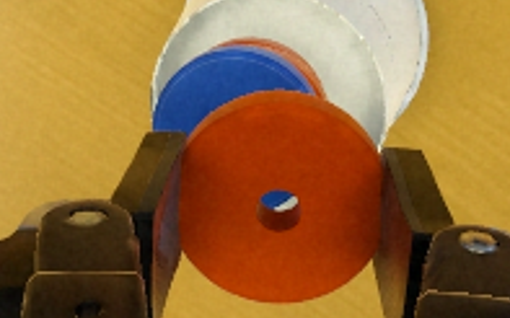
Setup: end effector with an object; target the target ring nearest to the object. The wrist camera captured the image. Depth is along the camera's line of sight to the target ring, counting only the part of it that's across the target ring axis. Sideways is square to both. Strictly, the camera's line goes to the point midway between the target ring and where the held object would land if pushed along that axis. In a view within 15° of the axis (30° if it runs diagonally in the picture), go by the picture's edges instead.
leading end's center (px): (279, 187)
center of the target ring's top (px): (234, 137)
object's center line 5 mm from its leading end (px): (279, 199)
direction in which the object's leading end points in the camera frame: [0.03, -0.36, 0.93]
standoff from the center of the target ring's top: 33.9 mm
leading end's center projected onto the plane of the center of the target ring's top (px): (297, 137)
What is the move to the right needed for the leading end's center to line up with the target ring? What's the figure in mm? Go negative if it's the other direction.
-12.2
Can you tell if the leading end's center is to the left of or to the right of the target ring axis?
right
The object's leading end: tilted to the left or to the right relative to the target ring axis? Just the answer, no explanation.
left
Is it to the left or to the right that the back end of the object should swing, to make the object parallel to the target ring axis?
left
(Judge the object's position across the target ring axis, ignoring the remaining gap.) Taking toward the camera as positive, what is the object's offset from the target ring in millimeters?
6.0 mm
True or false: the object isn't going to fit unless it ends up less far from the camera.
False
